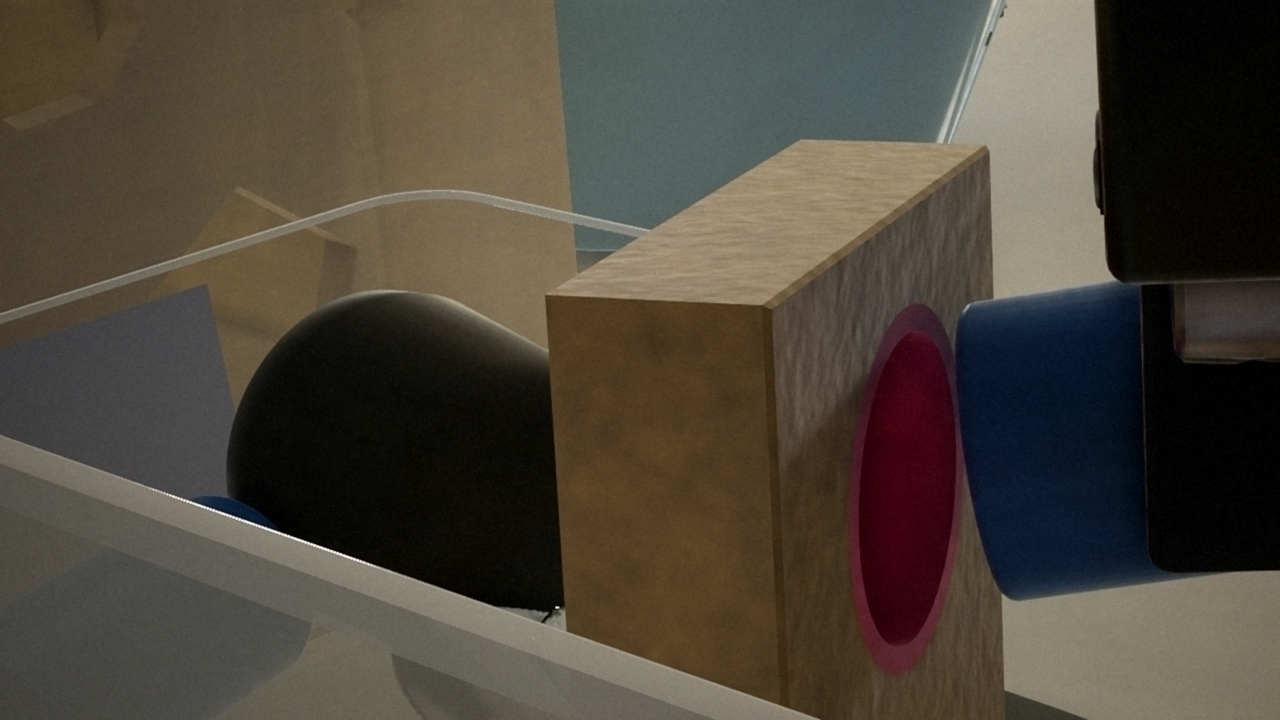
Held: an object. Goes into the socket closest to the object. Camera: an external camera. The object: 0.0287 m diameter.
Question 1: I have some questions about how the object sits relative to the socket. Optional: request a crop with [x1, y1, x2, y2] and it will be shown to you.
[660, 130, 1250, 720]
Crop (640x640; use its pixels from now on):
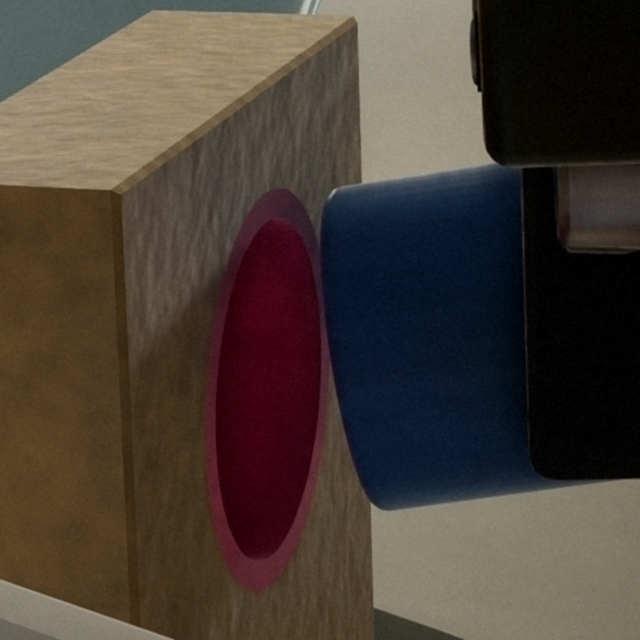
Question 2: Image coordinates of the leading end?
[352, 350]
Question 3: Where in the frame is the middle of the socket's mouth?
[270, 389]
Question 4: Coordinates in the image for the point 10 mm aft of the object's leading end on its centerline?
[464, 334]
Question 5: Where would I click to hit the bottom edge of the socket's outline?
[259, 561]
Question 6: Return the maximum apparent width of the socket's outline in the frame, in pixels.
342
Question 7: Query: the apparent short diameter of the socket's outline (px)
103
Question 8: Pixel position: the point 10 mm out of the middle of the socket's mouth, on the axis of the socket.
[381, 397]
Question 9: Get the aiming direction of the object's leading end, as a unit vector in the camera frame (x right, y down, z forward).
[-0.96, 0.15, 0.25]
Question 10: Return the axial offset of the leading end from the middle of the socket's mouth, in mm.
6
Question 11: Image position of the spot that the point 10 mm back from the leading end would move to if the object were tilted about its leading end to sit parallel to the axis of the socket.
[462, 357]
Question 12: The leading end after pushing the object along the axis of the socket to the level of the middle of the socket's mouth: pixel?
[287, 346]
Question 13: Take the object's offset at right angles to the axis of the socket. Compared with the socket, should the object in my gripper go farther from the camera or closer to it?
It should go closer to the camera.
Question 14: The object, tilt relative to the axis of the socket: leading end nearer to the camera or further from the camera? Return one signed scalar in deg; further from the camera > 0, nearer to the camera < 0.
-7
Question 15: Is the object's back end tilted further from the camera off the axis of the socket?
yes
